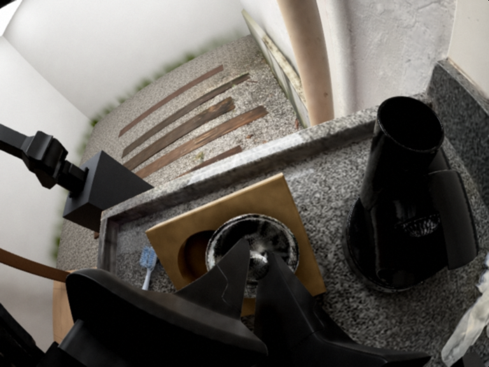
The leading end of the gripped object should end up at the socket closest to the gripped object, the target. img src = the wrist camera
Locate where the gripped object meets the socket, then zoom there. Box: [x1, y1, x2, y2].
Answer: [130, 107, 390, 367]
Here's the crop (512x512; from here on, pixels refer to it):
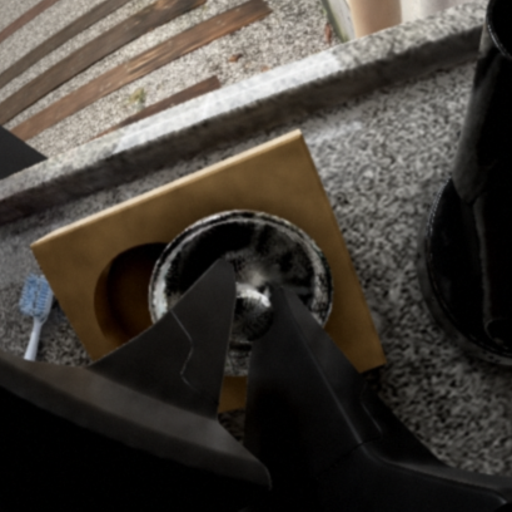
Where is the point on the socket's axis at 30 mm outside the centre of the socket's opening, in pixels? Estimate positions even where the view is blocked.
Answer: (136, 381)
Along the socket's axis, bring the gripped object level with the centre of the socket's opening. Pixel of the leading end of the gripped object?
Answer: (241, 280)
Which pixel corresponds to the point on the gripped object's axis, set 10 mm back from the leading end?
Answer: (243, 306)
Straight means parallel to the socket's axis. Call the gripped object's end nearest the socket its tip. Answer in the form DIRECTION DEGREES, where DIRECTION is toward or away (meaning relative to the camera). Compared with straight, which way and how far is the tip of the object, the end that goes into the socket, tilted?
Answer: away 4
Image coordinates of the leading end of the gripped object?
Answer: (240, 288)
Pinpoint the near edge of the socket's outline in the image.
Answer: (192, 248)
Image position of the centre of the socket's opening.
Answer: (168, 318)
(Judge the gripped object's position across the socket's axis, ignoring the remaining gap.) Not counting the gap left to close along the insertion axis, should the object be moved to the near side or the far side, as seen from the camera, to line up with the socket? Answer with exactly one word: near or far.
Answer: far
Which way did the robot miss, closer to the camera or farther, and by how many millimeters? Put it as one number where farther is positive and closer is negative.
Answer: -19.4 mm
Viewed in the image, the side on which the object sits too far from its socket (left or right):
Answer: Right
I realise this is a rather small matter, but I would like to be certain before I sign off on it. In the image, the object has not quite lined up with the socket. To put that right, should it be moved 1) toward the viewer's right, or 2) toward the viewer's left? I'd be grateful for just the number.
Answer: 2
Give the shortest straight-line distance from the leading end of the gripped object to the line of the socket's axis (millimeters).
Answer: 24.6
